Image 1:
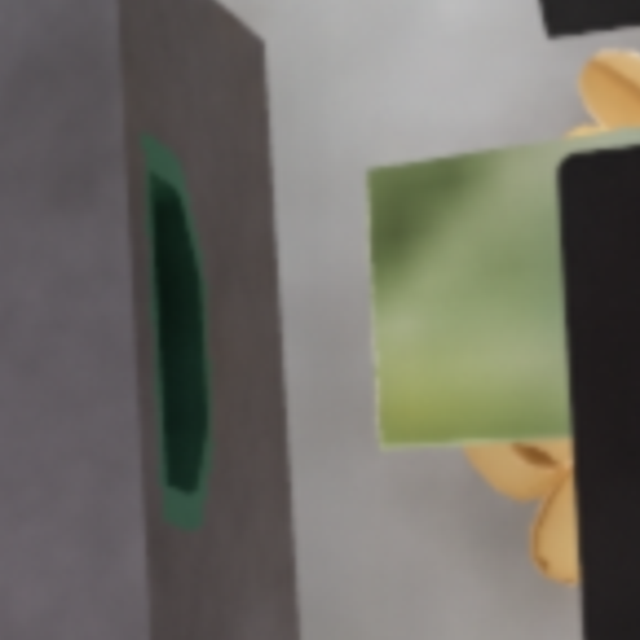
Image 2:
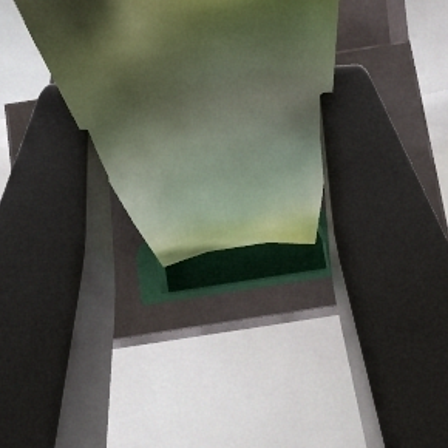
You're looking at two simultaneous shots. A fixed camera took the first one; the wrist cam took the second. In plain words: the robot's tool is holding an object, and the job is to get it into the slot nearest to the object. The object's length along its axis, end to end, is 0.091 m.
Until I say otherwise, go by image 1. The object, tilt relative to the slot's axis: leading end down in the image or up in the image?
Up
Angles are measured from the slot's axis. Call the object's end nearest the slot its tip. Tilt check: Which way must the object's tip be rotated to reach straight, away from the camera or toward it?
The tip must be rotated 10° away from the camera.
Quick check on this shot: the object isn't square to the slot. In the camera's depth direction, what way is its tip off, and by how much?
Toward the camera, 10°
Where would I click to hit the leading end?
(368, 313)
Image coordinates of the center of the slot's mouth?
(181, 339)
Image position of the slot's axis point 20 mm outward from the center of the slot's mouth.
(494, 293)
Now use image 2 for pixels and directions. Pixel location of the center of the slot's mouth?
(239, 244)
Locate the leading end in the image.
(236, 235)
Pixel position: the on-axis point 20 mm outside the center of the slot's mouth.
(231, 228)
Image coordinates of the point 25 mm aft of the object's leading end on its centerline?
(221, 162)
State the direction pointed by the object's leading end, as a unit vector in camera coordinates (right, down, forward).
[0.10, 0.50, 0.86]
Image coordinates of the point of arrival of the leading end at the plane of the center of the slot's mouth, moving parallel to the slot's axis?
(240, 244)
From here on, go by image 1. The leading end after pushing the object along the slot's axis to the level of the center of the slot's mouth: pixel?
(181, 341)
